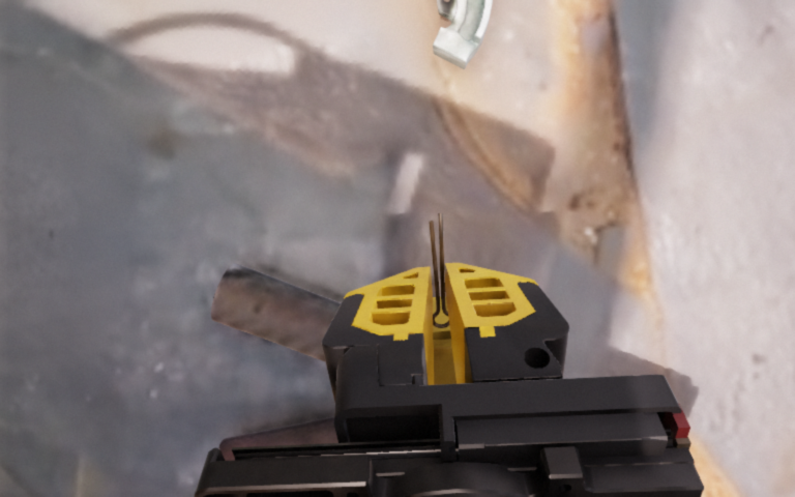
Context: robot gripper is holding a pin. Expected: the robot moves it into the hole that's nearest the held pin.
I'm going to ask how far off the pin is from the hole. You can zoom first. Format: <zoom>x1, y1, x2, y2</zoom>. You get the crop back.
<zoom>390, 250, 500, 360</zoom>
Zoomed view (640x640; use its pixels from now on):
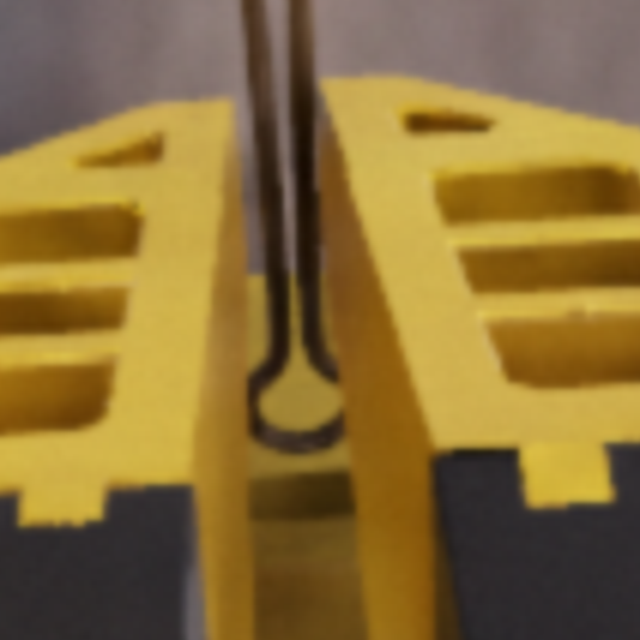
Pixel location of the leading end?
(303, 451)
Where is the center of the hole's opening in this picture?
(332, 493)
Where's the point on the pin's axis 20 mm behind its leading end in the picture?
(288, 203)
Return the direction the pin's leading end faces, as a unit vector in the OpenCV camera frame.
[0.09, 0.84, 0.54]
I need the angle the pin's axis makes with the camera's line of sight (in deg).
49
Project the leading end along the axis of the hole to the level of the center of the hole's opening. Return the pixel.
(305, 491)
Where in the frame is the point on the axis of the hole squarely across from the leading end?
(330, 454)
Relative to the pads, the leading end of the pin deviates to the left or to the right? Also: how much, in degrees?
0°
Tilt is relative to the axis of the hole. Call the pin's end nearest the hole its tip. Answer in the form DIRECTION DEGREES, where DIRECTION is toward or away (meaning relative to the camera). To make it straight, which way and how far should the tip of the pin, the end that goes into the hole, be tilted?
toward 9
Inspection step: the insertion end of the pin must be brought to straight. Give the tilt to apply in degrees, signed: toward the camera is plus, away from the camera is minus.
9°
